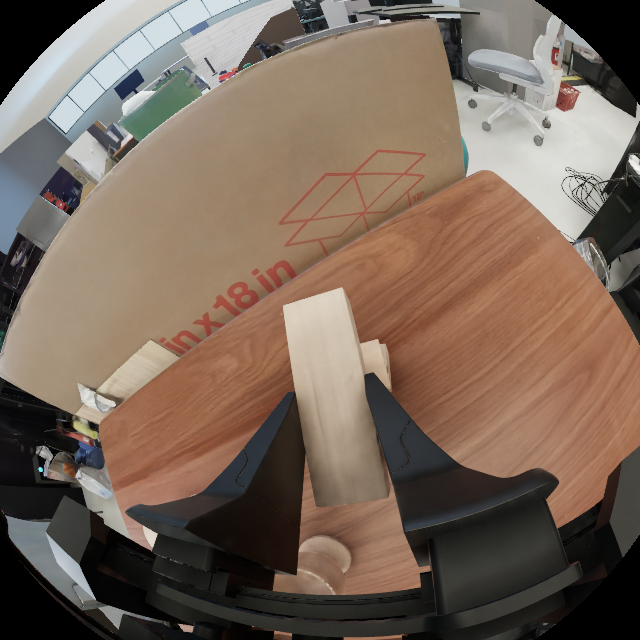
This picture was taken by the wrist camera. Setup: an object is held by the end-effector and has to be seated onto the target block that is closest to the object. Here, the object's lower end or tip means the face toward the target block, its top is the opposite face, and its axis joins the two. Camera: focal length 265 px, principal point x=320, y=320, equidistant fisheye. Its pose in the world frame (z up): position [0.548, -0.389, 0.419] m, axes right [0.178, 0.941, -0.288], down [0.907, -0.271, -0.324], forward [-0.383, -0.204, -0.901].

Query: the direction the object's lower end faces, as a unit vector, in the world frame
[0.01, 0.00, -1.00]
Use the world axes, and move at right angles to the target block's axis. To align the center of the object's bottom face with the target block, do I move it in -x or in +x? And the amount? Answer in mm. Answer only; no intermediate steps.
16.4 mm -x
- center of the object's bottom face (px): x=339, y=397
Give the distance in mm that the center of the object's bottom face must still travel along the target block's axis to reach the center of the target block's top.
Unclear when looking along the axis: probably 27 to 43 mm. A side view would help.
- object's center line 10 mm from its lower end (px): x=333, y=396
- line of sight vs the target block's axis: 12 degrees
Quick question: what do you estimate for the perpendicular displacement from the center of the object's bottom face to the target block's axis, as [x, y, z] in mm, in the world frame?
[-16.4, 8.4, 0.0]
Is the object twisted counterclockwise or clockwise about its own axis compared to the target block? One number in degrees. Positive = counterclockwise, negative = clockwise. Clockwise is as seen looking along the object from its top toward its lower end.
0
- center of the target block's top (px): x=359, y=368
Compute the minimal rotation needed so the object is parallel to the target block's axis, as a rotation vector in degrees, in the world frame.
[0, 0, 0]
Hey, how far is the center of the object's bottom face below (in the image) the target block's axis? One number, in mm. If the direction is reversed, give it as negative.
17.6
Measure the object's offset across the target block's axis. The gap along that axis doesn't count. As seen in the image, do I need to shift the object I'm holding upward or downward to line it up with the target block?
upward
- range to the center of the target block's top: 15.1 cm
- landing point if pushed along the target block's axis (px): x=351, y=400
